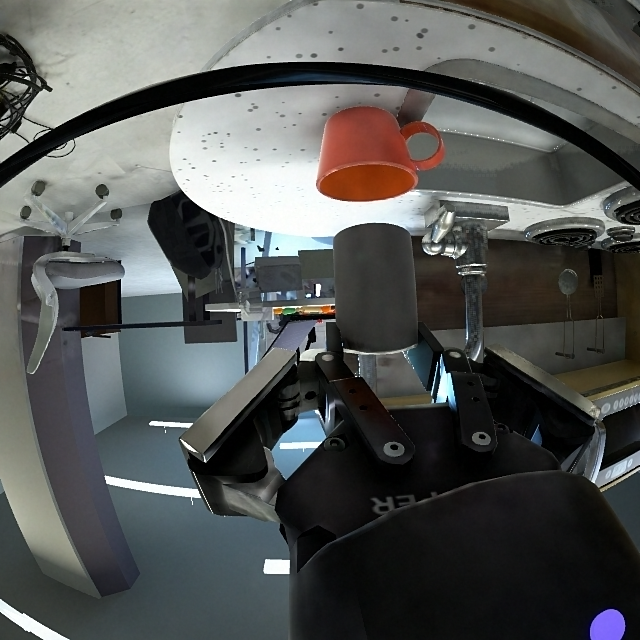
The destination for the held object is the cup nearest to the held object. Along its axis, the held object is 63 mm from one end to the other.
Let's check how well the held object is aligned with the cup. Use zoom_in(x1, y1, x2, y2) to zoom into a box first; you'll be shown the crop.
zoom_in(200, 80, 540, 420)
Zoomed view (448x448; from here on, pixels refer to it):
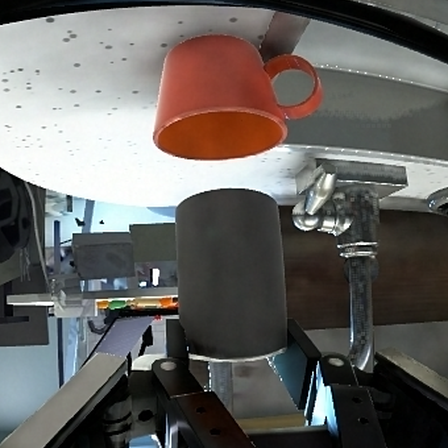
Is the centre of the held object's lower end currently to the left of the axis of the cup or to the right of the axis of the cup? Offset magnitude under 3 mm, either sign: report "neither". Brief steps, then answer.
Leading end at (226, 209), cup at (220, 138)
Gap along the axis ≈ 31.9 mm
Pushed straight in, it lands at (220, 139)
Its miss has a component of 0.3 px to the right
Scale that way ≈ 2.31 px/mm
Offset = 0.3 / 2.31 = 0.1 mm
Final answer: neither
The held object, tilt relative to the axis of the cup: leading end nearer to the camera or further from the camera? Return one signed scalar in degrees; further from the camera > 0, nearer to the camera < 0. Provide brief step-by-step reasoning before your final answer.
If it were straight, the held object would be seen about 77° from end-on
It's seen about 67° from end-on
Its tail end leans 77 - 67 = 10° nearer to the camera, so its leading end points further from the camera
Final answer: 10
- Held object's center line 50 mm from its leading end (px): (233, 328)
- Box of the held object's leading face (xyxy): [174, 186, 277, 227]
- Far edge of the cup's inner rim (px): (222, 159)
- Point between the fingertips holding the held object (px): (229, 335)
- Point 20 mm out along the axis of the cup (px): (224, 181)
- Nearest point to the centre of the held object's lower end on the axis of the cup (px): (226, 209)
